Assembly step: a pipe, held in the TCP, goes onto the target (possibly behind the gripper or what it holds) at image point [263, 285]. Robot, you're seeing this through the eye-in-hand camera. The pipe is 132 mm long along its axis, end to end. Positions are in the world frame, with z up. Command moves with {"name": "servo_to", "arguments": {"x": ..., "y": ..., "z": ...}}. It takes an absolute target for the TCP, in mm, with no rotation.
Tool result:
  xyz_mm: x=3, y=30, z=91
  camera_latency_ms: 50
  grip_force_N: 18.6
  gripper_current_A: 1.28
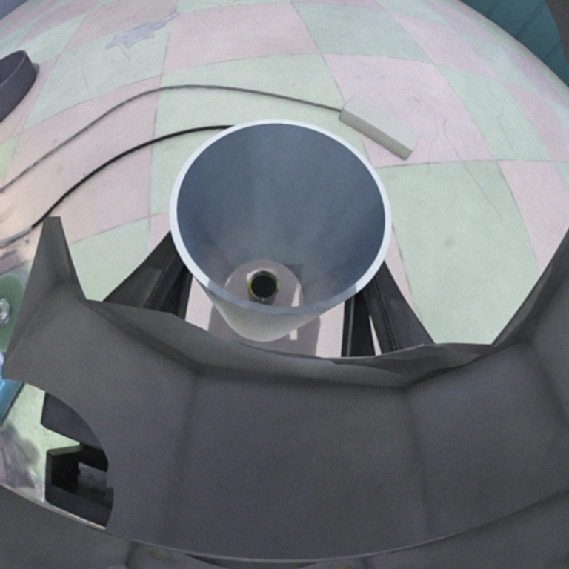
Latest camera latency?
50 ms
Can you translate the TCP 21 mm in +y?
{"name": "servo_to", "arguments": {"x": 3, "y": 51, "z": 91}}
